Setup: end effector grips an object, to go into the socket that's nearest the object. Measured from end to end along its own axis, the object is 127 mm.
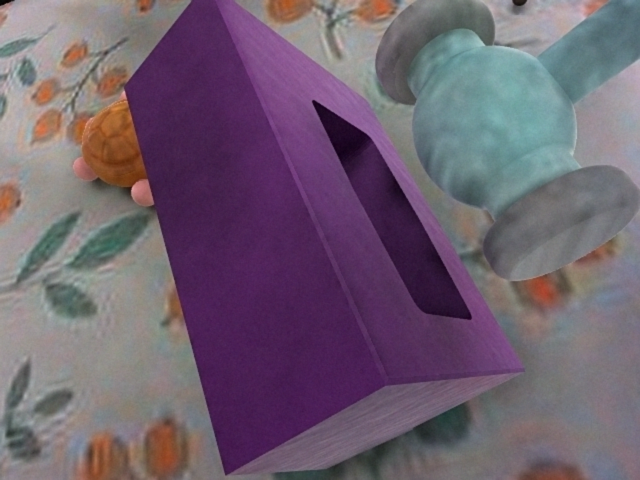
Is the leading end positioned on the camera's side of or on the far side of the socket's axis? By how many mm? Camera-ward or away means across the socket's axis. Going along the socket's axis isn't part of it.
camera's side, 4.3 mm
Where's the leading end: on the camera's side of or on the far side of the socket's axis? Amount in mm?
camera's side, 4.3 mm
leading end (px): (429,174)
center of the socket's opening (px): (390,206)
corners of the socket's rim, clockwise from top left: (305,94), (373,138), (477,320), (416,312)
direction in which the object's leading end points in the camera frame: [-0.73, 0.55, 0.42]
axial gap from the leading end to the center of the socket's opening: 15.1 mm
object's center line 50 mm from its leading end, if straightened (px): (608,38)
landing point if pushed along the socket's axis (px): (385,207)
